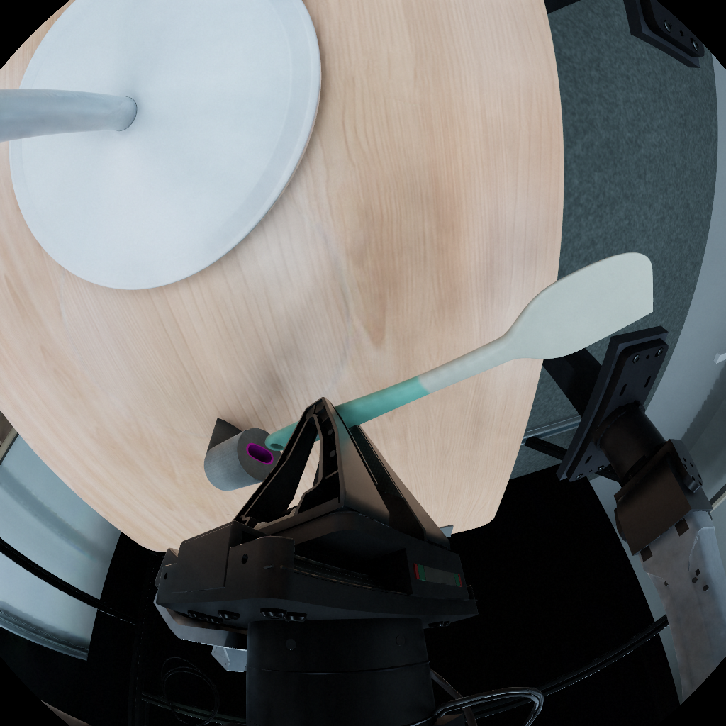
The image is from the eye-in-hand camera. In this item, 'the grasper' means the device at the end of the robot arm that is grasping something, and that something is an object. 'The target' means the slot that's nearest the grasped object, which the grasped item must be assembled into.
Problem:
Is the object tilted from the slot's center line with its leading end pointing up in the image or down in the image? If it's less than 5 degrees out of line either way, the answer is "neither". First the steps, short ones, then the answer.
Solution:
Leading end at (269, 445)
50 mm back along its center line: (329, 422)
If it were straight, that would be at (328, 419)
The difference has a component of 3.0 px down in the image
At about 2.02 px/mm, that's 3.0 / 2.02 = 1.5 mm
Its rear end leans asin(1.5 / 50) = 2° that way, so its leading end points up in the image
Answer: neither
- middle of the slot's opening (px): (260, 453)
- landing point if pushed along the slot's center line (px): (255, 451)
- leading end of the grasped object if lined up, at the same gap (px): (273, 448)
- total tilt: 2 degrees
